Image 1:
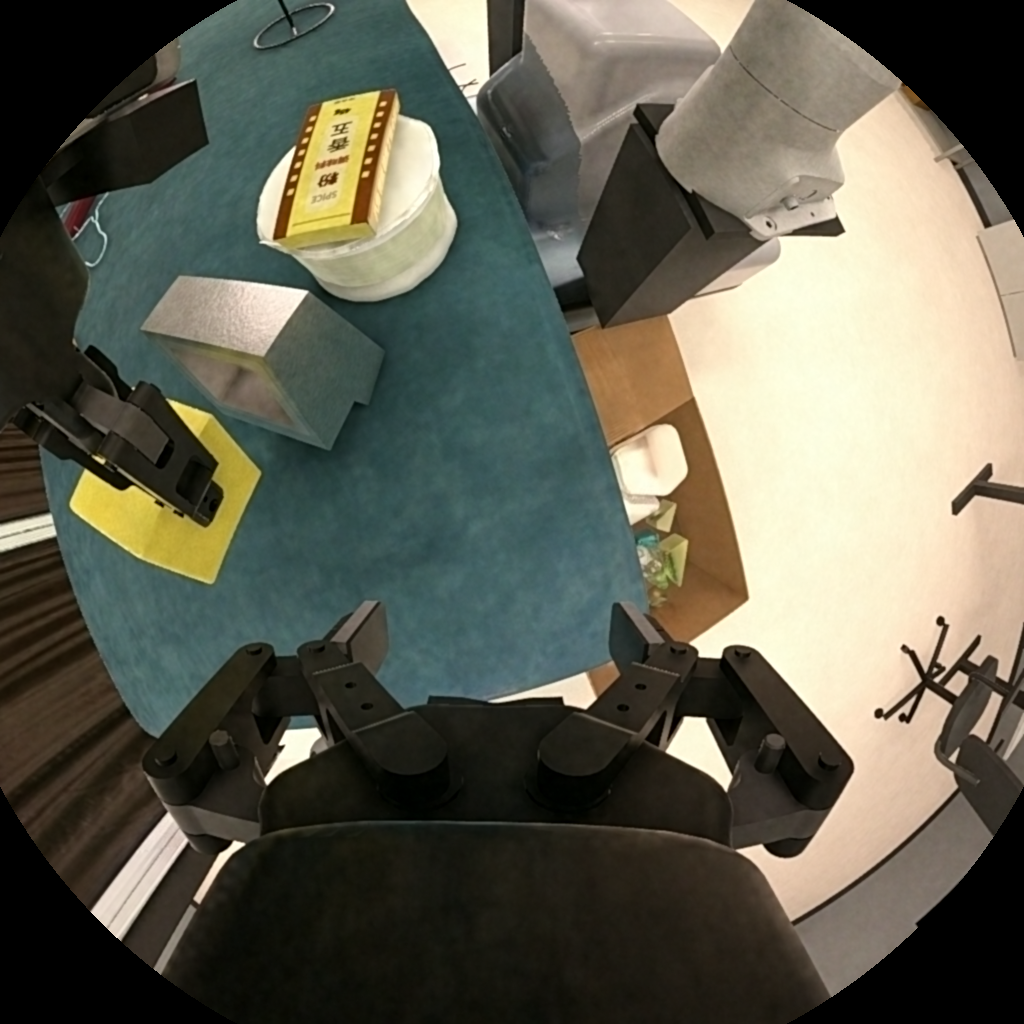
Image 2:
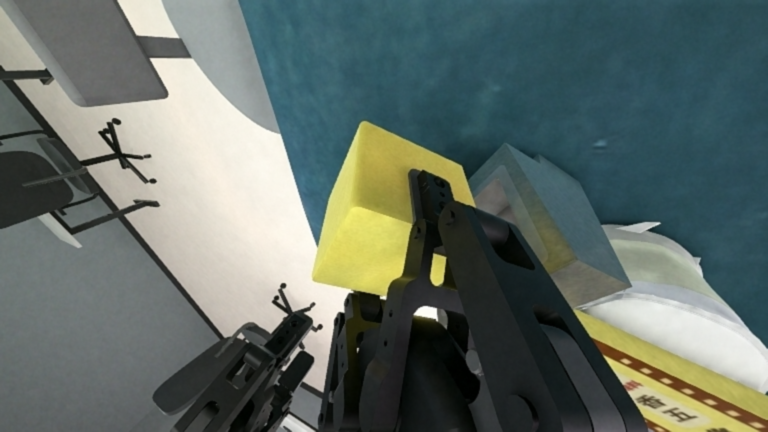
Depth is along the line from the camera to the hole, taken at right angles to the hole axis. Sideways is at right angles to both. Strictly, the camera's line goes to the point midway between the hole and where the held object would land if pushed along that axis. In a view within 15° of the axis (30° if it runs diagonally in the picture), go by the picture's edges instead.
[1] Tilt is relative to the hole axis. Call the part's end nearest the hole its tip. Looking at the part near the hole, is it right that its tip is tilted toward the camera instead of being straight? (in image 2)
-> No
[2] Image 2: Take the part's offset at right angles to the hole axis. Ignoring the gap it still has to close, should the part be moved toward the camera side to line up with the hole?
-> No
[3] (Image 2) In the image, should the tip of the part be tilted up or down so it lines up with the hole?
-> down
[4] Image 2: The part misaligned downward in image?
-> Yes
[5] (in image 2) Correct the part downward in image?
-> No
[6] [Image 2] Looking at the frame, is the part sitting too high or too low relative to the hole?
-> Too low
